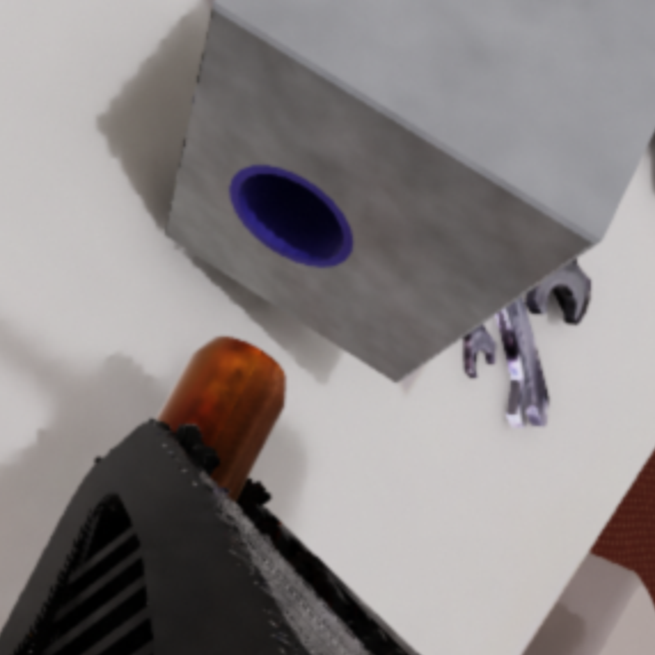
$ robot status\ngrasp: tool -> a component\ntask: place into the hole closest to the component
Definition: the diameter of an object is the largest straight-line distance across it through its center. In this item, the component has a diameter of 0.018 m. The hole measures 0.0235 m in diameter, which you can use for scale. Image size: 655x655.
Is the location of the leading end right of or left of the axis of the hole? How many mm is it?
Right, 7.8 mm

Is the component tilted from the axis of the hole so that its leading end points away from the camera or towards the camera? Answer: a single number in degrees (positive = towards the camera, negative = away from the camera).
-2.1

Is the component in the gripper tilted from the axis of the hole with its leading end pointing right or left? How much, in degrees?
Left, 4.6 degrees

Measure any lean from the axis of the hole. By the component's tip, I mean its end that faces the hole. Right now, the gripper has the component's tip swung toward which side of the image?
Left

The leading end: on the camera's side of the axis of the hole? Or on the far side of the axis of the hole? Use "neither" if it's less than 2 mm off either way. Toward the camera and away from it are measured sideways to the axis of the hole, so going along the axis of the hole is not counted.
Camera's side
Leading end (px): (247, 362)
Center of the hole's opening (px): (289, 219)
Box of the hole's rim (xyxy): [238, 173, 343, 260]
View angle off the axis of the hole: 58.2 degrees
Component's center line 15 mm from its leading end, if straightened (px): (199, 435)
